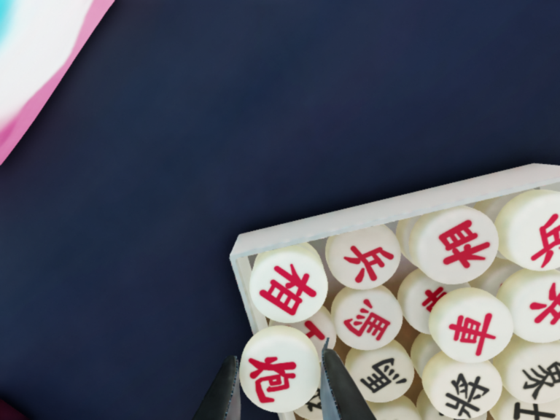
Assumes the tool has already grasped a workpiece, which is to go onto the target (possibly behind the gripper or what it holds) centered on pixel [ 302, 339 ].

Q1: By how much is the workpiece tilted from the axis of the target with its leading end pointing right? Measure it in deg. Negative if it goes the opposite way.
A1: -1

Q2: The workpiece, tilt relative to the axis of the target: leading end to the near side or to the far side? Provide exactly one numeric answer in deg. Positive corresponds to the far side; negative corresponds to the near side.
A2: +8

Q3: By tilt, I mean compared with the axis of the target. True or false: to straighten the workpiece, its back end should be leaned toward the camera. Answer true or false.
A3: false

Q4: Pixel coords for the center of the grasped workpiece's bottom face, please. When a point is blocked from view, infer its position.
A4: [279, 359]

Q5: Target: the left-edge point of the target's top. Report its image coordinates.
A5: [268, 341]

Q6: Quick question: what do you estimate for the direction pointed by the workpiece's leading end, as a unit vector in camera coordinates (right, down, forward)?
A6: [0.00, -0.09, 1.00]

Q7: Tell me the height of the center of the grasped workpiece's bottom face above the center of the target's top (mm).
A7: 10.3

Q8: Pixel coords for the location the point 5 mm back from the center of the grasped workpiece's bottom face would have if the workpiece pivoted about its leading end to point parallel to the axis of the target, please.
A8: [279, 370]

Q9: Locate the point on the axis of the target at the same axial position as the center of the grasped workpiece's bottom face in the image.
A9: [304, 359]

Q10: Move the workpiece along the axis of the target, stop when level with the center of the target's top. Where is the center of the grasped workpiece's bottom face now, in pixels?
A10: [279, 340]
